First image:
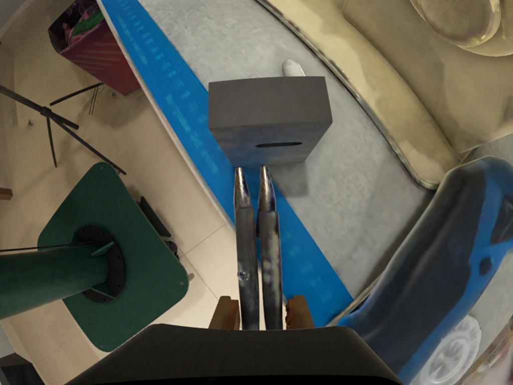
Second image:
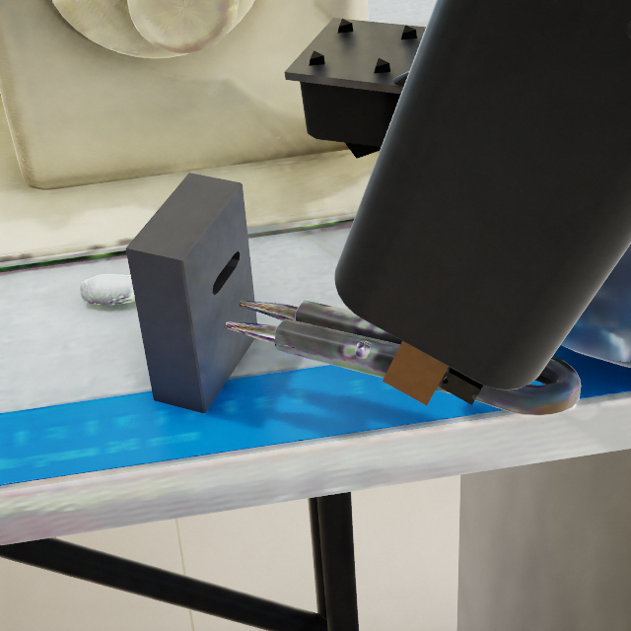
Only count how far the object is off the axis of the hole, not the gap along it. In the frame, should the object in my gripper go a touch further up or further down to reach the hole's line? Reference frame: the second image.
up
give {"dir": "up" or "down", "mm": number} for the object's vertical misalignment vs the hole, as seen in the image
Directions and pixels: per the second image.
{"dir": "down", "mm": 10.9}
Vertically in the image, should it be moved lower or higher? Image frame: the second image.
Higher
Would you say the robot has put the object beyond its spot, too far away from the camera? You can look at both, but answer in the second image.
No
